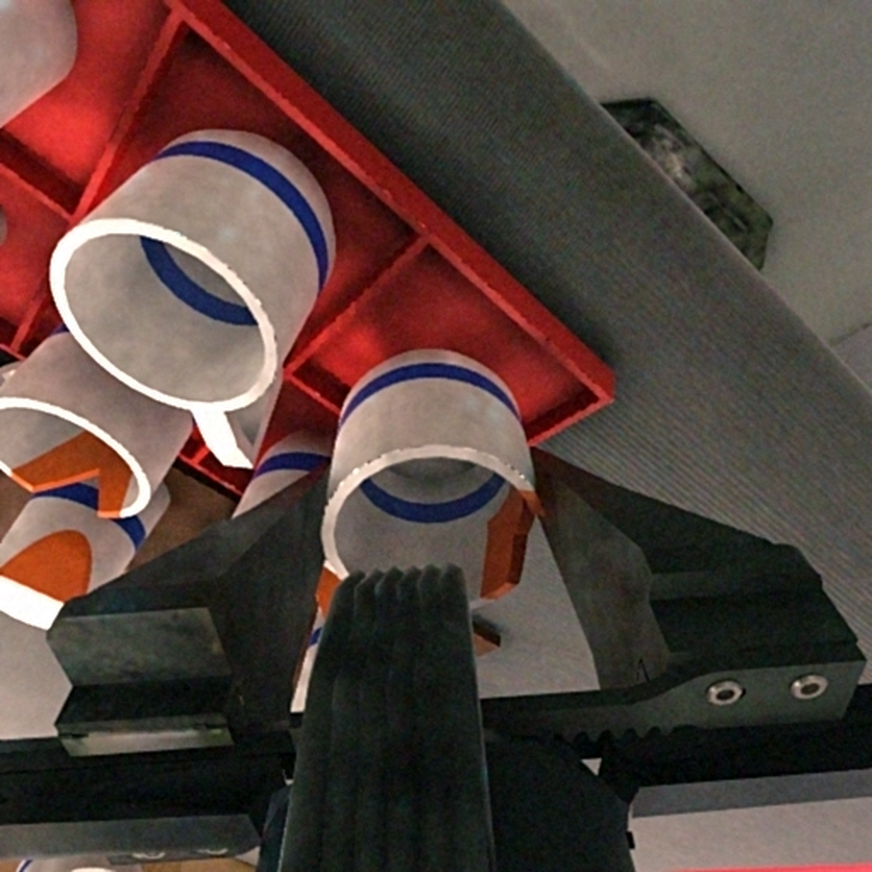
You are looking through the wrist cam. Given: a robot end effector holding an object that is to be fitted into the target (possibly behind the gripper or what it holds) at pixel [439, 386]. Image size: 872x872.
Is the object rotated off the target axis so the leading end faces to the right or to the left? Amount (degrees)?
Left, 9°
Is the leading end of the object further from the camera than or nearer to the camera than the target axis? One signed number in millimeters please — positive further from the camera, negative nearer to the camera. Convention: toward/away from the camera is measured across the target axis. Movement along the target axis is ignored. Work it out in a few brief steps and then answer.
Leading end at (429,416), target at (439,386)
Gap along the axis ≈ 14.4 mm
Pushed straight in, it lands at (437,387)
Its miss has a component of 1.3 px further from the camera
Scale that way ≈ 2.18 px/mm
Offset = 1.3 / 2.18 = 0.6 mm
=> 0.6
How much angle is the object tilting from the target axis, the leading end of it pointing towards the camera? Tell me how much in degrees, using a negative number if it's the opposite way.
-15
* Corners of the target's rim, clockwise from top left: (290,374), (429,242), (602,399), (447,488)
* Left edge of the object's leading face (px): (353,402)
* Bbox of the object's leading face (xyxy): [353, 347, 505, 477]
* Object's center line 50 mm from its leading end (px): (433,517)
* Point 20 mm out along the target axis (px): (428,427)
